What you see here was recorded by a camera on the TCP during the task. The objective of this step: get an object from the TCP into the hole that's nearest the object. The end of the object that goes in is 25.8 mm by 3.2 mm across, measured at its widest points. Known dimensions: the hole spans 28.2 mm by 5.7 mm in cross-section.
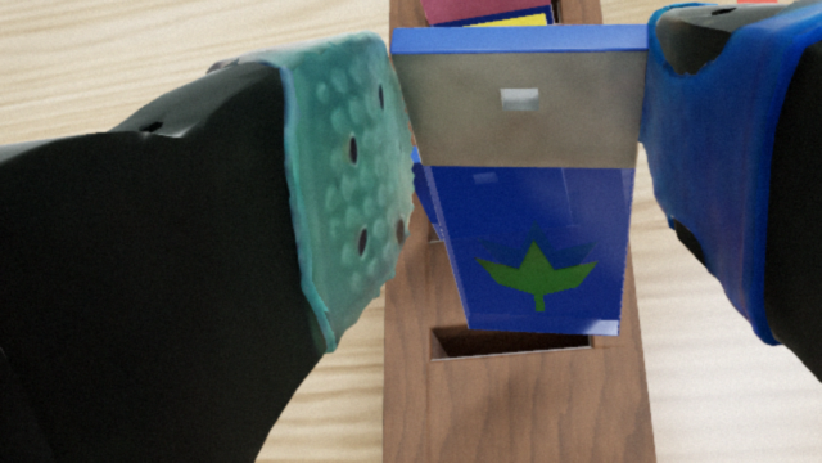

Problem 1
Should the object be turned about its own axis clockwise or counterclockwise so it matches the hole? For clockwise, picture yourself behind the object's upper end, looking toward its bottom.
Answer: Counterclockwise

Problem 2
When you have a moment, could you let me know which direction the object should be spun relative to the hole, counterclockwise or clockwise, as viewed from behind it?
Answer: Counterclockwise

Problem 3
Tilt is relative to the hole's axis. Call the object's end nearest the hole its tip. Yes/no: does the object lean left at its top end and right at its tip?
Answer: no

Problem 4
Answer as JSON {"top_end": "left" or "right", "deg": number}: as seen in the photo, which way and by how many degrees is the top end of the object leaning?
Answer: {"top_end": "right", "deg": 5.1}

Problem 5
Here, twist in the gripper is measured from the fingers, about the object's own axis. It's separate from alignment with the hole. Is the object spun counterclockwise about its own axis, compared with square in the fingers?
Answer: No
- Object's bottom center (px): (543,324)
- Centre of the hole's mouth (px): (507,336)
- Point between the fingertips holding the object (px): (519,60)
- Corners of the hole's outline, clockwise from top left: (428,327), (588,312), (591,346), (429,360)
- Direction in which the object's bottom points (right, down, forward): [0.16, 0.47, 0.87]
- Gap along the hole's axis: 4 mm
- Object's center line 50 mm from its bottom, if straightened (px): (494,180)
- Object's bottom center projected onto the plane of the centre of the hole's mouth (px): (545,333)
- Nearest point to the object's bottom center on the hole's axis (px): (504,328)
